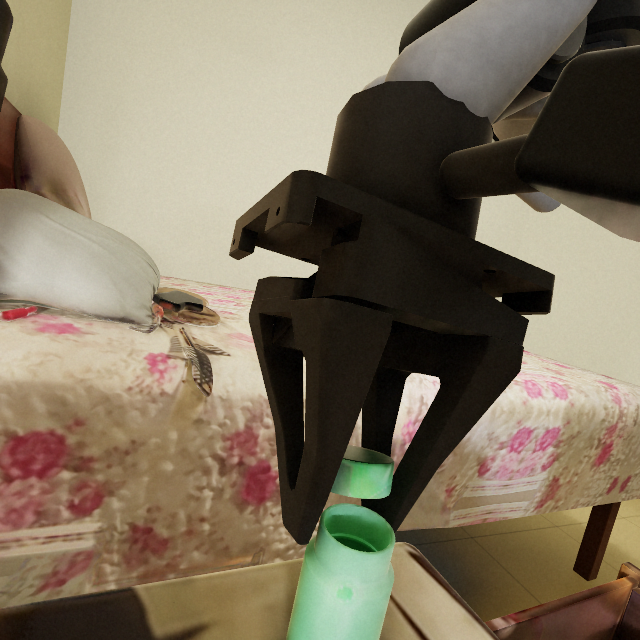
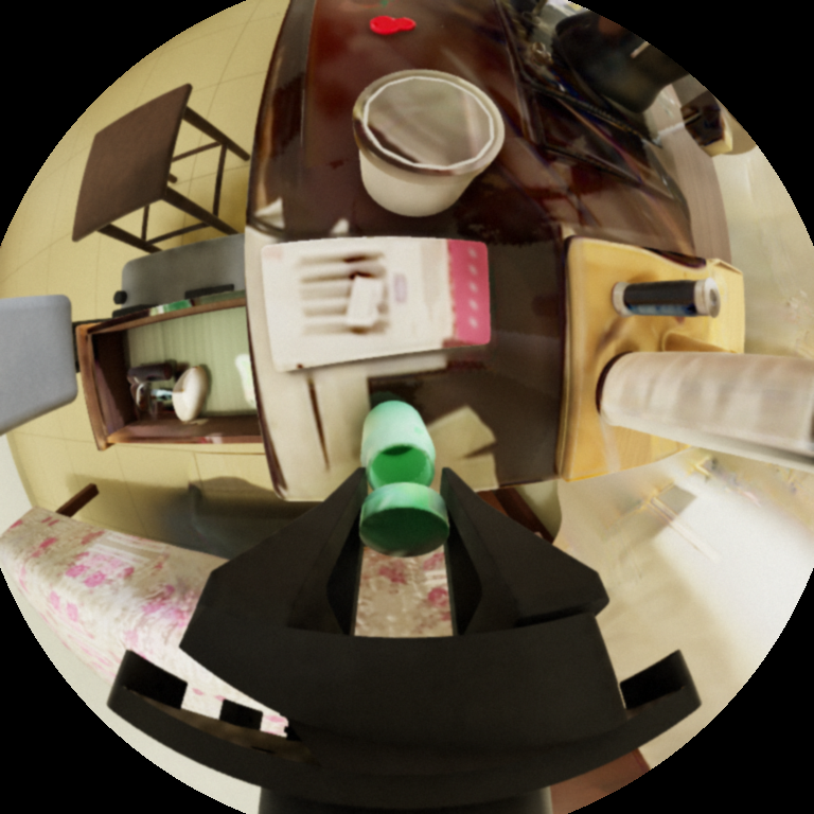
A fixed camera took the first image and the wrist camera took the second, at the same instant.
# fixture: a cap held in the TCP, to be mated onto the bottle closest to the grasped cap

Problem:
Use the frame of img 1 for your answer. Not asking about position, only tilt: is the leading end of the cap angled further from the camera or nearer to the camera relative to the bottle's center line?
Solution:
Nearer

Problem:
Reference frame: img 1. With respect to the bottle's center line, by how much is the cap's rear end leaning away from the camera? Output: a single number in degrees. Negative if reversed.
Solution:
15

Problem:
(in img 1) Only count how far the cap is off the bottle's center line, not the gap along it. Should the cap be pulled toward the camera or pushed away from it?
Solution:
pulled

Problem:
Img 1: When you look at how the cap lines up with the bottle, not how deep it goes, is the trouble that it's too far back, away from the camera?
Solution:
Yes

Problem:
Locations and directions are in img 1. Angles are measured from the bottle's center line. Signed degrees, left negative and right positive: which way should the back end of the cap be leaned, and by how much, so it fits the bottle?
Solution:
+5°

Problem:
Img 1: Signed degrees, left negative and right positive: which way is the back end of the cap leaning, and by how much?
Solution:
-5°

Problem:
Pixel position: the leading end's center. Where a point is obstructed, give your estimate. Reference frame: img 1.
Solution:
[347, 484]

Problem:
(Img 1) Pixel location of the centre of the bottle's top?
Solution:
[357, 526]

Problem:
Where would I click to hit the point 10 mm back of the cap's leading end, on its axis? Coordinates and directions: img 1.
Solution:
[351, 454]

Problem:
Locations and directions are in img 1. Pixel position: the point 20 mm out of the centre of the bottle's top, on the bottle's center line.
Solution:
[370, 469]

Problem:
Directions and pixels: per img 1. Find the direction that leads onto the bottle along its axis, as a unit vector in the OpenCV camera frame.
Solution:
[-0.20, 0.97, 0.13]

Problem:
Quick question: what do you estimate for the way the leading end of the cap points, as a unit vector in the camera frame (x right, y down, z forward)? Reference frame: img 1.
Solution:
[-0.17, 0.98, -0.14]

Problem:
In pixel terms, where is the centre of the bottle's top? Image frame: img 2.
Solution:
[401, 474]

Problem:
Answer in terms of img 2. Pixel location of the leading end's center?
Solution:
[404, 510]

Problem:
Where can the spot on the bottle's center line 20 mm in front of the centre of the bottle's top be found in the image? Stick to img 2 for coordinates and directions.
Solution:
[406, 505]

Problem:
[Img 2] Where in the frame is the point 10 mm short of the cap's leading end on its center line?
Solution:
[404, 533]

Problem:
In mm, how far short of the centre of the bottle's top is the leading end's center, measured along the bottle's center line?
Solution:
8.3 mm

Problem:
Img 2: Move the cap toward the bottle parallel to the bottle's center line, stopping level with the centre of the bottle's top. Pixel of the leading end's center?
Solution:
[402, 497]

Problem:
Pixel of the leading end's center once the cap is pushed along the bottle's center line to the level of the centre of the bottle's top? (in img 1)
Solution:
[342, 506]

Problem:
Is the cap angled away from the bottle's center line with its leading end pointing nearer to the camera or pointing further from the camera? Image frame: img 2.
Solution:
Nearer
